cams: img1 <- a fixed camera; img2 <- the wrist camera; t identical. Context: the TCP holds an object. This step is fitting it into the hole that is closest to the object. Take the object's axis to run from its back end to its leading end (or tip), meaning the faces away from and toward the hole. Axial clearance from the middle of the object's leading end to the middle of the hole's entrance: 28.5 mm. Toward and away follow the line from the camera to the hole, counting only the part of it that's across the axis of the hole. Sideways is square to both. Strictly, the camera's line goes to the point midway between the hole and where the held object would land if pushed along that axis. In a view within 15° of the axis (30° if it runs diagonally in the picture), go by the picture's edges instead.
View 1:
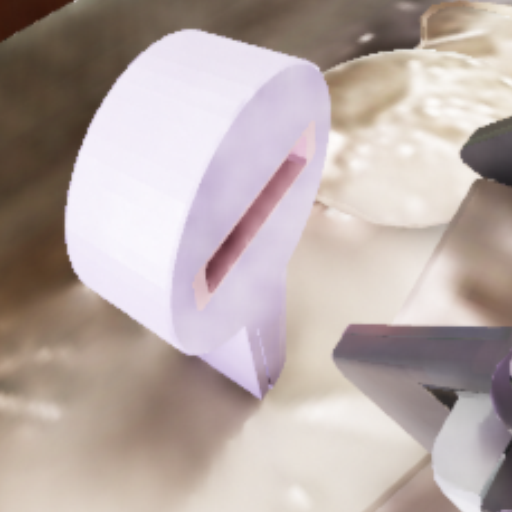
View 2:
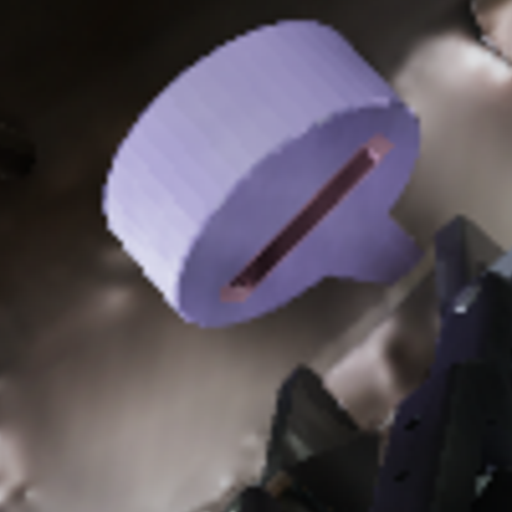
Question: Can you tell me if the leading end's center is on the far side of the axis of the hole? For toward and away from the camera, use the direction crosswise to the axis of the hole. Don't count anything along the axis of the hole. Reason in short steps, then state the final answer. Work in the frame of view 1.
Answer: View 1: leading end at (427, 270), hole at (260, 210)
View 2: leading end at (392, 316), hole at (305, 221)
Let g be the gap along the axis, d the offset away from view 1's camera, and s the offset downward in view 1
s ≈ -2.8 mm
In view 1 it looks 26.2 mm out along the axis: 0.95 g + 0.32 d = 26.2
In view 2 it looks 0.4 mm across the axis (right is positive): 0.69 d - 0.72 s = 0.4
Solving: g = 28.4 mm, d = -2.3 mm
Answer: no
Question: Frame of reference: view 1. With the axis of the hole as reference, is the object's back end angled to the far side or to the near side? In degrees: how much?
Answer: 1° to the near side
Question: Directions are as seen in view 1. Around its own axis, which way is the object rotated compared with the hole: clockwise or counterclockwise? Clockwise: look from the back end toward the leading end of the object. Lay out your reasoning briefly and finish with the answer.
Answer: Across its leading end, its midline runs from (372, 366) to (476, 184)
Matched to the hole, that would run from (372, 357) to (474, 194)
So it's rolled about 9° counterclockwise
Answer: counterclockwise
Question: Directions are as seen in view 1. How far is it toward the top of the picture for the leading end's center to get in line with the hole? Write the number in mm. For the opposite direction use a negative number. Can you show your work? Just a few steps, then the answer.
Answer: Leading end at (427, 270), hole at (260, 210)
Gap along the axis ≈ 28.5 mm
Pushed straight in, it lands at (261, 195)
Its miss has a component of 13.9 px toward the top of the picture
Scale that way ≈ 5.05 px/mm
Offset = 13.9 / 5.05 = 2.8 mm
Answer: -2.8
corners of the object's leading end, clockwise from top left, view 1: (478, 170), (474, 197), (372, 376), (371, 356)
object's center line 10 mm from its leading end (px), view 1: (500, 305)
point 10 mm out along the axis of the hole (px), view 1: (311, 234)
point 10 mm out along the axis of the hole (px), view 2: (335, 255)
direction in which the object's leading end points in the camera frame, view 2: [-0.61, -0.74, 0.27]
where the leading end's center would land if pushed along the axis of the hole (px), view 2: (301, 214)
